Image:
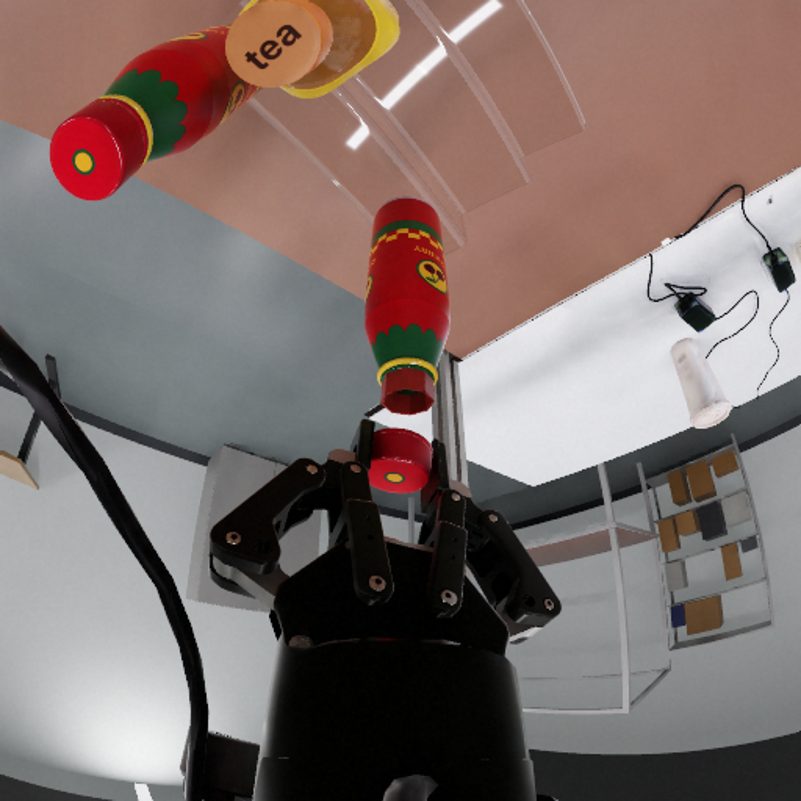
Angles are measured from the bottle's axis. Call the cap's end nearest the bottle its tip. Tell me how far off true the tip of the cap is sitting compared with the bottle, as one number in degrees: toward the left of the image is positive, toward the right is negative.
-6°
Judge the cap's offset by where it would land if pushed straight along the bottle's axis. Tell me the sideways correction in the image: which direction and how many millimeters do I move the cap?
Right, 4.7 mm
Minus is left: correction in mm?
4.7 mm
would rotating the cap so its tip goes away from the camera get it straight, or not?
no
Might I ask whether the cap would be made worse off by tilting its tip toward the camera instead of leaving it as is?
No
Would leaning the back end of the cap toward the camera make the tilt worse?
Yes
